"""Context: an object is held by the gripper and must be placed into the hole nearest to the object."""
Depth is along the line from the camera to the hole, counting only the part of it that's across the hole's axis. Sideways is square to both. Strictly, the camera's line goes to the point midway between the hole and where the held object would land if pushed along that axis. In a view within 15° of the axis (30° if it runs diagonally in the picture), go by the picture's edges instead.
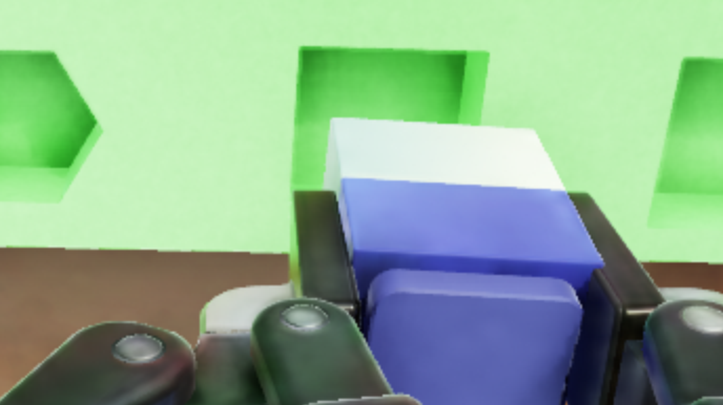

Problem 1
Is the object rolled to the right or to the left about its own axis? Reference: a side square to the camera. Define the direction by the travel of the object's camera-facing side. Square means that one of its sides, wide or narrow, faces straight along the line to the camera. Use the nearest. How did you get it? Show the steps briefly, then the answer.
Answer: Across its leading end, its midline runs from (320, 205) to (515, 217)
Square to the camera, that would run from (323, 237) to (515, 184)
So it's rolled about 22° to the right
Final answer: Right
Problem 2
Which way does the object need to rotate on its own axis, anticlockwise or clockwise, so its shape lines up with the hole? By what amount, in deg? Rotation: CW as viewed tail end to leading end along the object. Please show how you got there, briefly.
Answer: Across its leading end, its midline runs from (320, 205) to (515, 217)
Matched to the hole, that would run from (319, 208) to (515, 214)
So it's rolled about 2° clockwise
Final answer: Anticlockwise, 2 degrees
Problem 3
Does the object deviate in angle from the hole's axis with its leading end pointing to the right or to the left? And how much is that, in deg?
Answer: Right, 3 degrees
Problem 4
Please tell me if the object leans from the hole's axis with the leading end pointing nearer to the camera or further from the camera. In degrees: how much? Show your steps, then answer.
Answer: If it were straight, the object would be seen about 27° from end-on
It's seen about 31° from end-on
Its tail end leans 31 - 27 = 4° further from the camera, so its leading end points nearer to the camera
Final answer: Nearer, 4 degrees
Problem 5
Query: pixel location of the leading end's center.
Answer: (418, 211)
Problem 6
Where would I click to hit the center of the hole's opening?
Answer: (385, 138)
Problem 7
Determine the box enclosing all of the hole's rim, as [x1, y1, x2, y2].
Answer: [288, 45, 490, 224]
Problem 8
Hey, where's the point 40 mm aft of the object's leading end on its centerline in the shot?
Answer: (460, 361)
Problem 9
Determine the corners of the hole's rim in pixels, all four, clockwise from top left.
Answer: (298, 45), (490, 51), (466, 224), (288, 219)
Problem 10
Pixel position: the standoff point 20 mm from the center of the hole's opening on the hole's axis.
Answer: (401, 180)
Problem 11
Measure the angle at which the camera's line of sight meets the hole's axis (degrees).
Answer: 23 degrees
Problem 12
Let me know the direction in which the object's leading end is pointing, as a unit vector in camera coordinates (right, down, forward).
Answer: [0.00, -0.51, 0.86]
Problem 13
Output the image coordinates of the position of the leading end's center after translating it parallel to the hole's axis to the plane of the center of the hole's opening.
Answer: (389, 138)
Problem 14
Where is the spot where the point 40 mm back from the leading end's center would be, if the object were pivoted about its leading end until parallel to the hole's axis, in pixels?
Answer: (467, 341)
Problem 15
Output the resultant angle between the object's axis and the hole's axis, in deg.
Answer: 5 degrees
